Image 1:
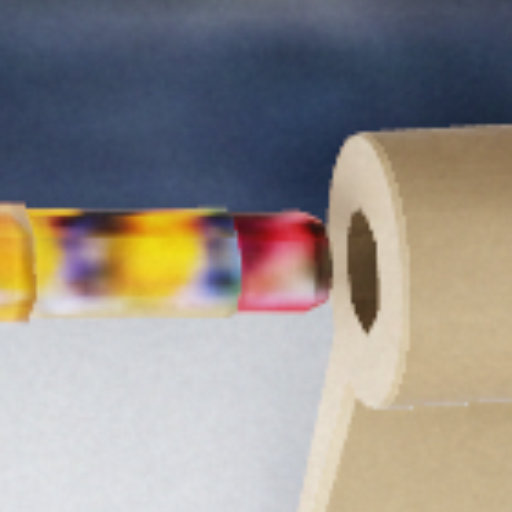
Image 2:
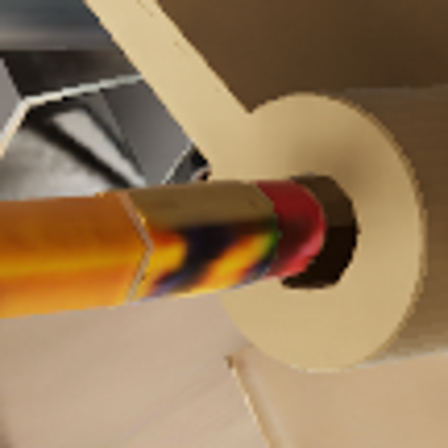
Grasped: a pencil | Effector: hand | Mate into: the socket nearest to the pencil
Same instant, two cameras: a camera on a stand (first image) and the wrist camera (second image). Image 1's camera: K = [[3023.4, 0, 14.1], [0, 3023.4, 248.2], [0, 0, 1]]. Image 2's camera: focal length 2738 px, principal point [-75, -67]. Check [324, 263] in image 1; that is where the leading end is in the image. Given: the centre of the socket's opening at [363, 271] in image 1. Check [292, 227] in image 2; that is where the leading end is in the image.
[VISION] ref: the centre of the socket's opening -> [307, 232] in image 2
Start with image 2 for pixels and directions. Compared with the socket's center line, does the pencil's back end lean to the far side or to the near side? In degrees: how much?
4° to the near side
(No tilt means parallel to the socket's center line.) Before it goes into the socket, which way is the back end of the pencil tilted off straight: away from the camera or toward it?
The back end is tilted 4° toward the camera.
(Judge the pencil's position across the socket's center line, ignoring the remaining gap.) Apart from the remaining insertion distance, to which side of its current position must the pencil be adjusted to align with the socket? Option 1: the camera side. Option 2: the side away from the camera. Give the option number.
2
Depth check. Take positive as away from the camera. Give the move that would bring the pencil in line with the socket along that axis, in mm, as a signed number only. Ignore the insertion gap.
+1
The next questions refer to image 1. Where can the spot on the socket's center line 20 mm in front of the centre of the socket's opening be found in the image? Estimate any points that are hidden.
[102, 287]
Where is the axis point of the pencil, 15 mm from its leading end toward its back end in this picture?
[127, 260]
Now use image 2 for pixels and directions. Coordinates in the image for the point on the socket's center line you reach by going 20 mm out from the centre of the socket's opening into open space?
[135, 251]
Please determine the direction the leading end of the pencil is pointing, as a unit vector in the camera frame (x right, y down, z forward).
[0.65, 0.03, 0.76]
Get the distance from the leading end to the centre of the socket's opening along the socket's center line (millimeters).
3
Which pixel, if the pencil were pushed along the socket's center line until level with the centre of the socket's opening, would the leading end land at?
[315, 225]
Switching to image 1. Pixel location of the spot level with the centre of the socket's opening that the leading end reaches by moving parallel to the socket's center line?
[360, 261]
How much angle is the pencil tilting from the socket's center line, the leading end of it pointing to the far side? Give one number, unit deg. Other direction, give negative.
0
